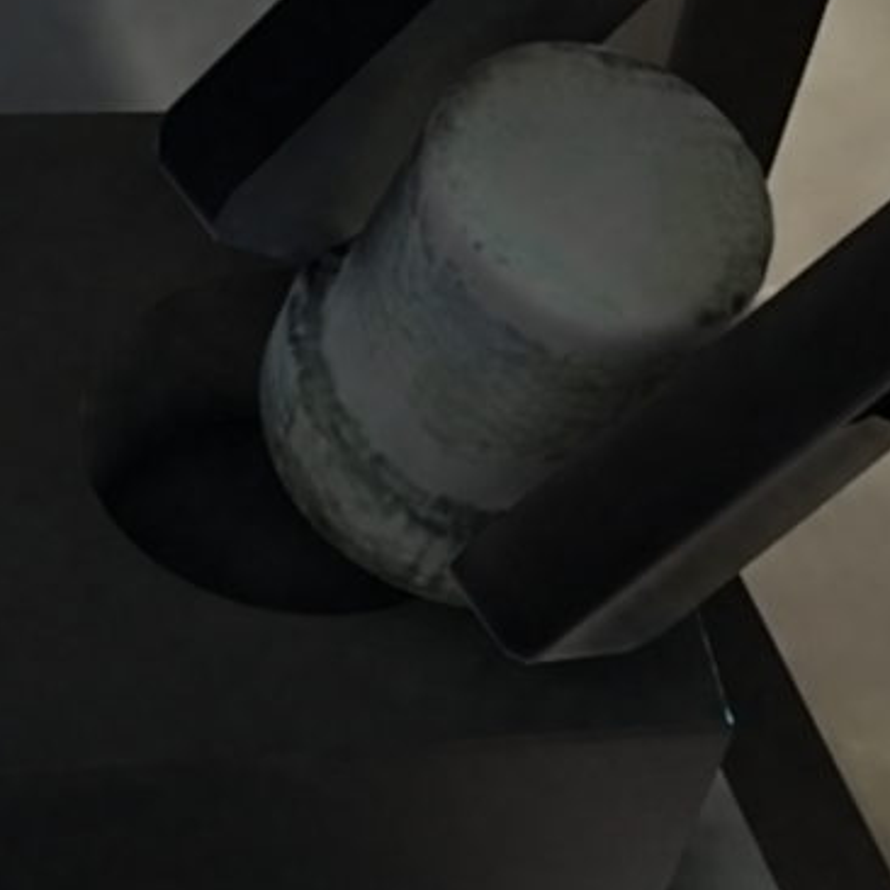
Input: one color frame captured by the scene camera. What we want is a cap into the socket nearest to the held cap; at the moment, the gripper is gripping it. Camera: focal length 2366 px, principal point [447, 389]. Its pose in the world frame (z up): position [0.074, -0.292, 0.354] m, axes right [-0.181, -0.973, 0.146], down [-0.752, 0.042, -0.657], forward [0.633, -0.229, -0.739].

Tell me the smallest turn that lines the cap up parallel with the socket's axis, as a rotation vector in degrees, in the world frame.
[-8, 10, 0]

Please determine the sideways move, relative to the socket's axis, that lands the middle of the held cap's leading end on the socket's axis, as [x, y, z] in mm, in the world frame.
[4.2, 8.3, 0.0]

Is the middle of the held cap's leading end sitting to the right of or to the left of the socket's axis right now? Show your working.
Bottom at [461, 423], socket at [307, 431]
Gap along the axis ≈ 5.1 mm
Pushed straight in, it lands at [449, 477]
Its miss has a component of 148.4 px to the right
Scale that way ≈ 16.09 px/mm
Offset = 148.4 / 16.09 = 9.2 mm
Final answer: right

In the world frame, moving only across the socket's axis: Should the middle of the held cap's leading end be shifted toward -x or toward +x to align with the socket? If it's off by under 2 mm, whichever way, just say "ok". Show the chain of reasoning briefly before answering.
Move to the right ≈ -9.2 mm, along [-0.31, -0.95, 0.00]
Move away from the viewer ≈ 1.5 mm, along [0.95, -0.31, 0.00]
x: -9.2 × -0.31 + 1.5 × 0.95 = 4.3 mm
Final answer: +x

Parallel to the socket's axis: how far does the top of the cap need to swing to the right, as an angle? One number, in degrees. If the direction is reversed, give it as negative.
-10

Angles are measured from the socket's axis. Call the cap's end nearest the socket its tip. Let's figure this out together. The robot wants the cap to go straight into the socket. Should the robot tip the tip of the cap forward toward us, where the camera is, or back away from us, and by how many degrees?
Forward toward us, 7 degrees.

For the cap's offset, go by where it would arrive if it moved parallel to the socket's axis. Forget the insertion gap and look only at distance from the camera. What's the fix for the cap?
Move it away from the camera.

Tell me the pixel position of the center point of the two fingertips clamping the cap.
[395, 401]

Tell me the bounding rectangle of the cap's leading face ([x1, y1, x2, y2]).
[257, 251, 656, 612]

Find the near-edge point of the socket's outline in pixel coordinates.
[267, 609]

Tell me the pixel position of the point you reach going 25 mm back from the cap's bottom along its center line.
[610, 177]

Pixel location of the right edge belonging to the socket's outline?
[528, 474]

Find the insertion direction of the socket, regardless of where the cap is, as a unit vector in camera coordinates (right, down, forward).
[-0.15, 0.66, 0.74]

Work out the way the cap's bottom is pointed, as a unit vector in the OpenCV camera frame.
[-0.30, 0.52, 0.80]

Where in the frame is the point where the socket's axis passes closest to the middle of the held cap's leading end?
[315, 376]
